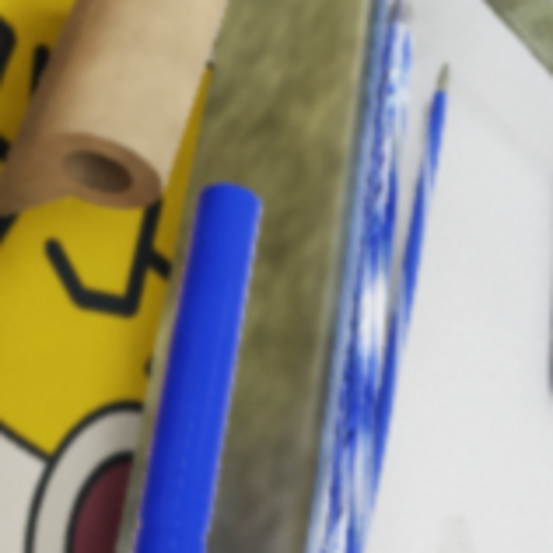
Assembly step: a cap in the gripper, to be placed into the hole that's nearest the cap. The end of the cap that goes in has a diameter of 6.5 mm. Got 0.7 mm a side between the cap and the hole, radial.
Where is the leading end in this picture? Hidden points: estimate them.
(230, 198)
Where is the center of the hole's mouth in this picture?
(97, 172)
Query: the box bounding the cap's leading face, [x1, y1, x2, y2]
[198, 182, 262, 213]
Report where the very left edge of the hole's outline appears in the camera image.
(61, 161)
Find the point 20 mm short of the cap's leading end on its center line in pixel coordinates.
(196, 387)
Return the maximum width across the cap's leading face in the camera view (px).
64
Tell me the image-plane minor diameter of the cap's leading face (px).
29
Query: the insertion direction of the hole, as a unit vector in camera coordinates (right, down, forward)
[0.20, -0.87, 0.45]
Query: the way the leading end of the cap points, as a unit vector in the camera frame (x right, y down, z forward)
[0.13, -0.91, 0.39]
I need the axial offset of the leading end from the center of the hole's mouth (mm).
2.3
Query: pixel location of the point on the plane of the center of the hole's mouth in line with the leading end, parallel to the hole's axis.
(235, 179)
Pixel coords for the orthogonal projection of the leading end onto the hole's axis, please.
(90, 190)
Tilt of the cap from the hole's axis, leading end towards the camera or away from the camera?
towards
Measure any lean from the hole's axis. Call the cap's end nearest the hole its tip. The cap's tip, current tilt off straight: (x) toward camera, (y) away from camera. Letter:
x
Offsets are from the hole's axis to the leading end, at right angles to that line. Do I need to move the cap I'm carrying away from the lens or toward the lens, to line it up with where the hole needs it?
I need to move it away from the lens.
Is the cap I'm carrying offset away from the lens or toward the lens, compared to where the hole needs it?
It's offset toward the lens.
